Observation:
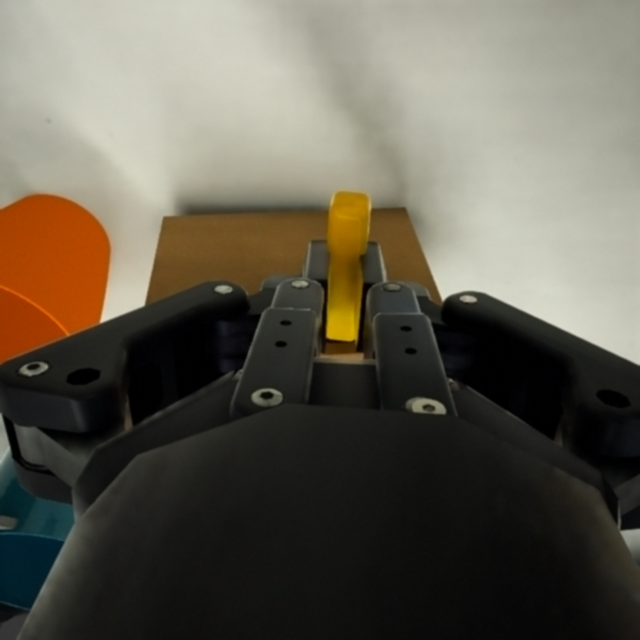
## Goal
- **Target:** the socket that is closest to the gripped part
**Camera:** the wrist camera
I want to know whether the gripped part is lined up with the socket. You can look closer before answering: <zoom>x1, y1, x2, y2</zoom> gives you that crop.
<zoom>240, 220, 410, 390</zoom>
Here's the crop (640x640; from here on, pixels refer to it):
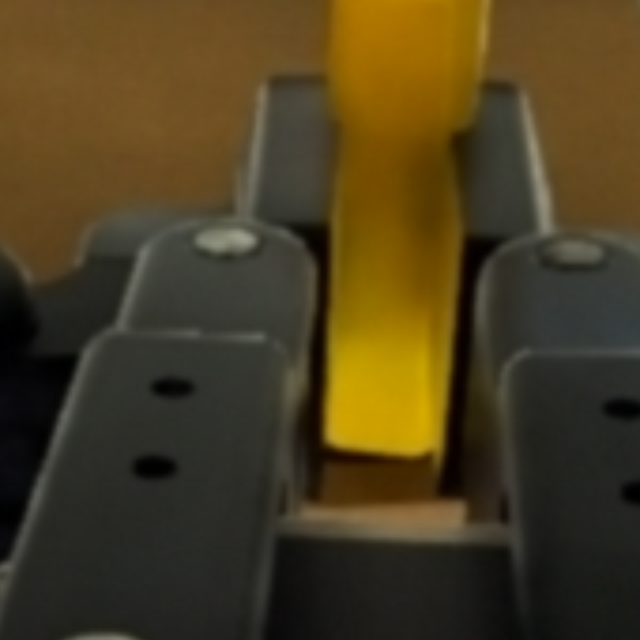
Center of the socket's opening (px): (377, 411)
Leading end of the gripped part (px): (381, 421)
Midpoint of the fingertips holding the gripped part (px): (394, 182)
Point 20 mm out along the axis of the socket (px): (384, 244)
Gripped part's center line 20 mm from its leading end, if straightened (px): (389, 252)
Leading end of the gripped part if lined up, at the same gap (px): (377, 400)
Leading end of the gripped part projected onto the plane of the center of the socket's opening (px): (380, 433)
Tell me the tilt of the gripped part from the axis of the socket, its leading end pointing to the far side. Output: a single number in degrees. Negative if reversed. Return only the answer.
1
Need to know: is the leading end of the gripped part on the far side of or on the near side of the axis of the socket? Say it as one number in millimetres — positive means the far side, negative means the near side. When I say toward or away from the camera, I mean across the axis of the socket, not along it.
-2.9
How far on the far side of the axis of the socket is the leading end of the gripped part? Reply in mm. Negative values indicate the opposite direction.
-2.9
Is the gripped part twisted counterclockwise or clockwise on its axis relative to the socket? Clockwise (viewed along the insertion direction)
Clockwise
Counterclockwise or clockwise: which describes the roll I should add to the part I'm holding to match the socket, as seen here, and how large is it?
Counterclockwise, 13°.
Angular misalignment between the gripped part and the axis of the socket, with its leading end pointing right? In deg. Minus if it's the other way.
-1
